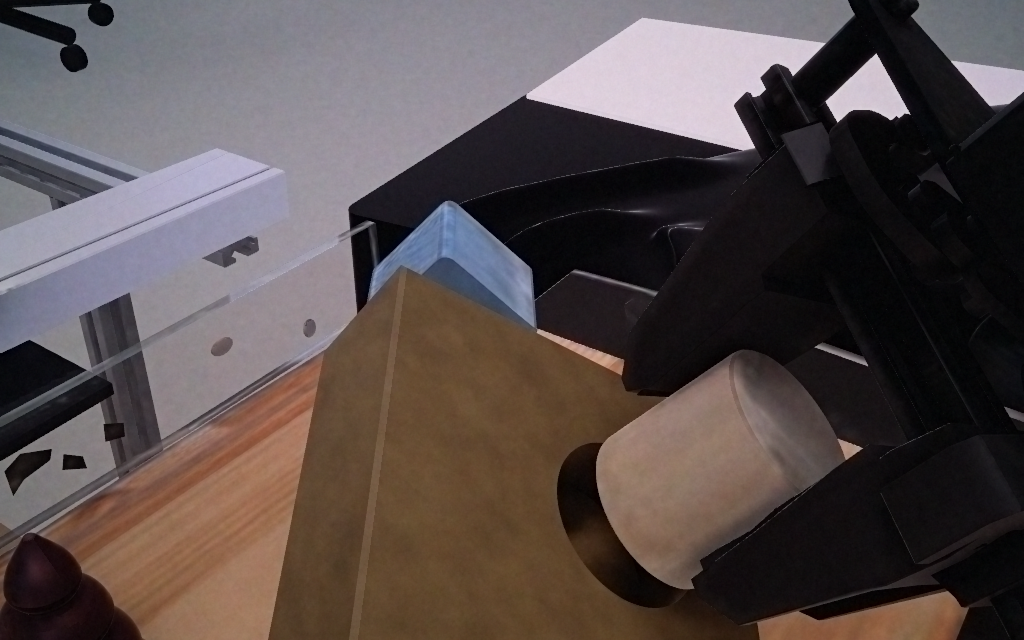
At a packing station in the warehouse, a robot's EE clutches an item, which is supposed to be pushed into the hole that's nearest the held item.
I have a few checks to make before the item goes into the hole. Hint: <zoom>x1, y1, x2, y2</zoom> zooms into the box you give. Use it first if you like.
<zoom>420, 240, 820, 640</zoom>
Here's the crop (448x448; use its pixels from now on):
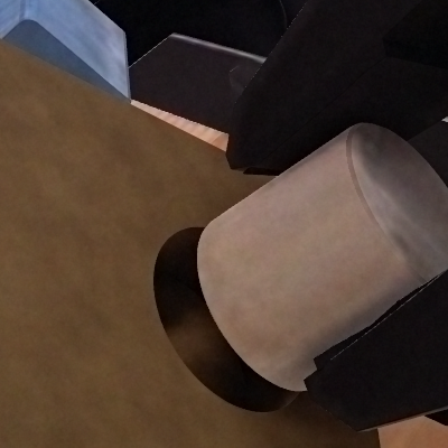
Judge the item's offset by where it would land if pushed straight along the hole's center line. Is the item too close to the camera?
No.
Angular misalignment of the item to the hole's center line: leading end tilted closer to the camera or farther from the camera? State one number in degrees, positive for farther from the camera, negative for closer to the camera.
-7
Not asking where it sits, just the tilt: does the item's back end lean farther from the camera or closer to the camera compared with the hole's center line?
farther
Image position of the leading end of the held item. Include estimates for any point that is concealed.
(261, 303)
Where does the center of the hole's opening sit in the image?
(233, 315)
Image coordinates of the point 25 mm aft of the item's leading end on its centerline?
(390, 224)
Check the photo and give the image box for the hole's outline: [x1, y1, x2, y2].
[153, 227, 307, 412]
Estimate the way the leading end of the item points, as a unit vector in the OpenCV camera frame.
[-0.66, 0.54, 0.52]
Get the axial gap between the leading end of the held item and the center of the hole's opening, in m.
0.004 m
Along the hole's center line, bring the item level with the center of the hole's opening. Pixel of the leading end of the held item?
(243, 315)
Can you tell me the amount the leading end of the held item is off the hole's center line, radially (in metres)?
0.002 m
